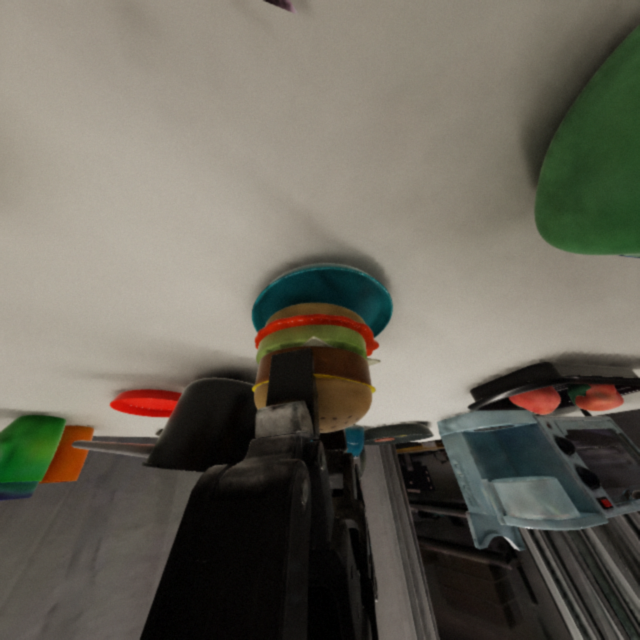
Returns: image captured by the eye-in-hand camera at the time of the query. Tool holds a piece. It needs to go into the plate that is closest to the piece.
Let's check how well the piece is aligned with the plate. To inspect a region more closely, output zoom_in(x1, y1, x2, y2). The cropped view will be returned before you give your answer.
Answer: zoom_in(140, 210, 430, 500)
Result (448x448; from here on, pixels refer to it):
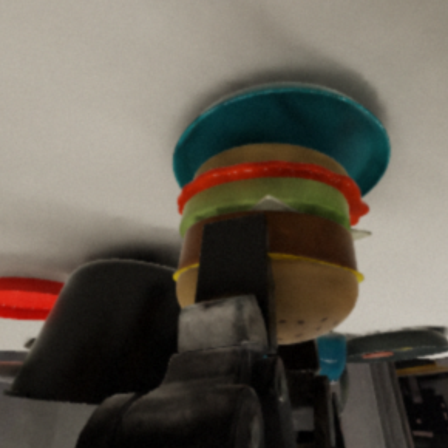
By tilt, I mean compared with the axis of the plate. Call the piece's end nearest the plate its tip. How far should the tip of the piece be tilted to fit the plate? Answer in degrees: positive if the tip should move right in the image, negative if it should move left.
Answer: -5°
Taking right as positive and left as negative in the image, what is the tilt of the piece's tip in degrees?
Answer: 5°
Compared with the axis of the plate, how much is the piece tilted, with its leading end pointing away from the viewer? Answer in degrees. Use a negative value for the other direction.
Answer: -5
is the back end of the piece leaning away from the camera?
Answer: yes
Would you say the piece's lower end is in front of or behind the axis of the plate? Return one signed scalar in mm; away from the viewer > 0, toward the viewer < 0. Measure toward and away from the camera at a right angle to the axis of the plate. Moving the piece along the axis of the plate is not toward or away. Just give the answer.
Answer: 1.0
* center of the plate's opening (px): (283, 175)
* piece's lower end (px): (274, 187)
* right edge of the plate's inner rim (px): (385, 167)
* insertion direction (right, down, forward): [-0.07, -0.79, 0.61]
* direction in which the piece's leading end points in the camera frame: [0.02, -0.84, 0.54]
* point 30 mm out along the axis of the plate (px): (288, 234)
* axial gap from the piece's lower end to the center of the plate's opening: 5.4 mm
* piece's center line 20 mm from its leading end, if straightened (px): (277, 226)
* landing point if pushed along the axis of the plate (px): (273, 177)
